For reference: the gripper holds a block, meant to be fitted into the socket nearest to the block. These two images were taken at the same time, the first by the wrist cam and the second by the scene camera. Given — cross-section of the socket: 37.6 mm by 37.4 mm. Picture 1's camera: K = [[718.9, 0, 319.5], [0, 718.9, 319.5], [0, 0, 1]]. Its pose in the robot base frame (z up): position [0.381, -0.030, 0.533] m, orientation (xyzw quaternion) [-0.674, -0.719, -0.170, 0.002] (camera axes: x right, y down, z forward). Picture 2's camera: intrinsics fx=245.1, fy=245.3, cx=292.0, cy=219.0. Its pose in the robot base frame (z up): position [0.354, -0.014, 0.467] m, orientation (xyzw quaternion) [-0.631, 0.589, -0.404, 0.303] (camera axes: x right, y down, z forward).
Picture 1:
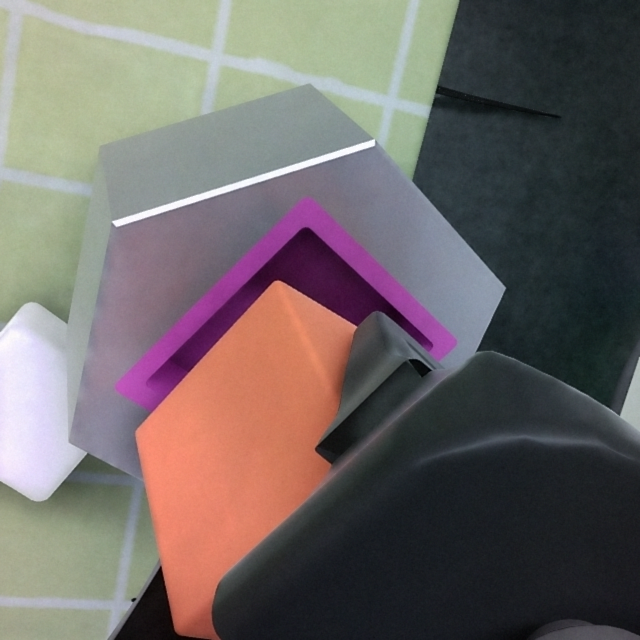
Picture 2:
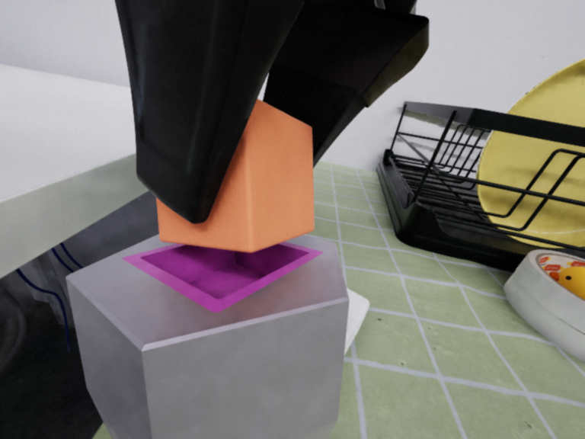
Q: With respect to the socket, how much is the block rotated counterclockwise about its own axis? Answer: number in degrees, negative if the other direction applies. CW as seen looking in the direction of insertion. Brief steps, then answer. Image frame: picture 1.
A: Across its leading end, its midline runs from x=215, y=460 to x=352, y=321
Matched to the socket, that would run from x=207, y=457 to x=359, y=326
So it's rolled about 6° counterclockwise
So: +6
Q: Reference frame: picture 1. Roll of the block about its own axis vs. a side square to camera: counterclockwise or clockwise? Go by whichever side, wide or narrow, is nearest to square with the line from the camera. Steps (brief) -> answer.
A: Across its leading end, its midline runs from x=215, y=460 to x=352, y=321
Square to the camera, that would run from x=182, y=435 to x=377, y=353
So it's rolled about 32° counterclockwise
So: Counterclockwise
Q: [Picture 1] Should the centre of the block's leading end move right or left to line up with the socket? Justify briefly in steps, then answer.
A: Leading end at x=281, y=393, socket at x=297, y=363
Gap along the axis ≈ 5.5 mm
Pushed straight in, it lands at x=273, y=375
Its miss has a component of 27.1 px left
Scale that way ≈ 5.75 px/mm
Offset = 27.1 / 5.75 = 4.7 mm
So: Right
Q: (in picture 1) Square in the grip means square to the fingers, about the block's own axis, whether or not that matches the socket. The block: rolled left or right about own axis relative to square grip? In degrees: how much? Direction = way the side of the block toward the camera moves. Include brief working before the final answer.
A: Across its leading end, its midline runs from x=215, y=460 to x=352, y=321
Square in the fingers, that would run from x=215, y=460 to x=353, y=321
So it's rolled about 0°
So: 0 deg
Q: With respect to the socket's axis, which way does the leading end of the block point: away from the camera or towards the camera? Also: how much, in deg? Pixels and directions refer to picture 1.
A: Towards, 8 deg
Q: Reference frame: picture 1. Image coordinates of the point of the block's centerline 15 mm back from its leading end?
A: x=309, y=461
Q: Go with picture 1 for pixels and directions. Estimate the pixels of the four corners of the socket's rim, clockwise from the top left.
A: x=142, y=384, x=305, y=223, x=435, y=345, x=292, y=476
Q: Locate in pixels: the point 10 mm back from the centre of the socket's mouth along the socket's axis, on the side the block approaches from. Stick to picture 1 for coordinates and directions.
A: x=314, y=398
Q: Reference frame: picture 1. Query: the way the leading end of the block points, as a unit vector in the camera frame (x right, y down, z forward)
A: [-0.32, -0.61, 0.72]
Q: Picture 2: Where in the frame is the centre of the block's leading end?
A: x=243, y=236
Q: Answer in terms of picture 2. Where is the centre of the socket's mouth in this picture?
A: x=229, y=254
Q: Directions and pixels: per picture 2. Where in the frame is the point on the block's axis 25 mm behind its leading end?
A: x=239, y=157
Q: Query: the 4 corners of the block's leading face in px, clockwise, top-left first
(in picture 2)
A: x=158, y=242, x=238, y=226, x=315, y=231, x=251, y=254
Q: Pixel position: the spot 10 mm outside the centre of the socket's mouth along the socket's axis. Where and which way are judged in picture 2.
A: x=228, y=224
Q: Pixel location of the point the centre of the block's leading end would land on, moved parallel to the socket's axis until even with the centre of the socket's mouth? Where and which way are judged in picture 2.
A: x=243, y=252
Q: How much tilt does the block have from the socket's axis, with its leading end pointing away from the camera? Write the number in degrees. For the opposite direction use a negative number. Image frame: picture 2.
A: -8
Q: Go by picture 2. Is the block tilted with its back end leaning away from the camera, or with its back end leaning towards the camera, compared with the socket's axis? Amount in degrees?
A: Away, 8 deg
